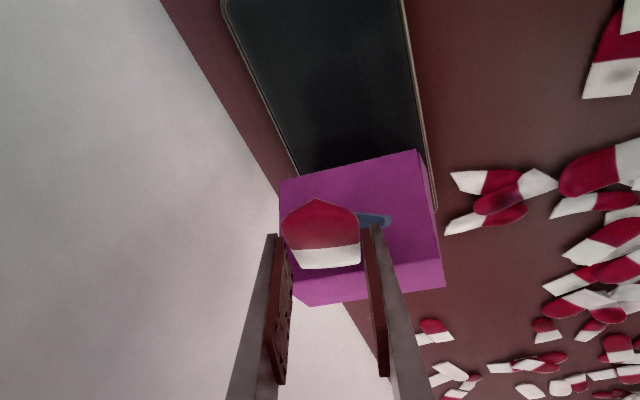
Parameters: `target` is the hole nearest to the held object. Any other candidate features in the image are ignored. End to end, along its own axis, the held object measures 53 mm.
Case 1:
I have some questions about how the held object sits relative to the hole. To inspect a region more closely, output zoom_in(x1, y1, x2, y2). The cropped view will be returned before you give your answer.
zoom_in(190, 150, 430, 390)
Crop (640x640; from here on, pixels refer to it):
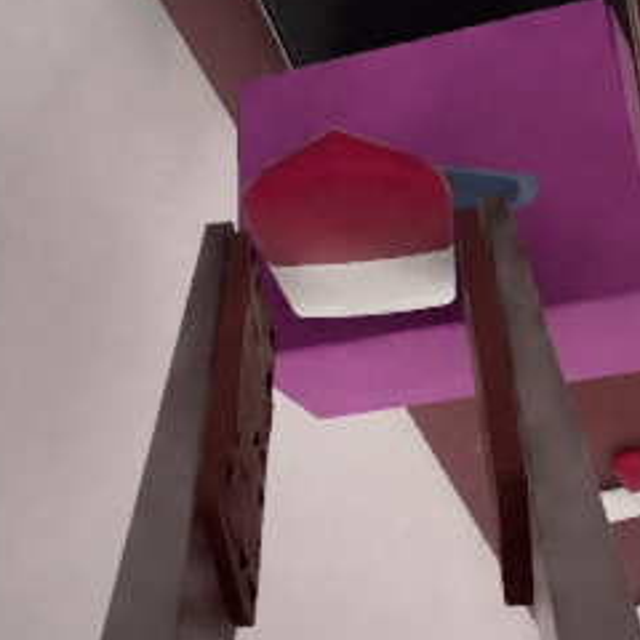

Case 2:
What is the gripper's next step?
Tilt the held object's rear end 12° left and 3° up in the image, pivoting on its leading end. Shift the held object 7.8 mm right and 18.4 mm up in the image. Then slide it straight in.

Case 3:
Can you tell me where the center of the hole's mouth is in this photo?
(429,196)

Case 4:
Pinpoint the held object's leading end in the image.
(374,298)

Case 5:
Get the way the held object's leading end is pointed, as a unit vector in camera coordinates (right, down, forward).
[0.11, 0.44, 0.89]

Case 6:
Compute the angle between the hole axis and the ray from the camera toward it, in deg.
29

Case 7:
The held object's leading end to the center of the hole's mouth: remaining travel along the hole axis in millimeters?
5.7 mm

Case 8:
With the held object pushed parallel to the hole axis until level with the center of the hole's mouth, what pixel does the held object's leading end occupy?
(385,311)
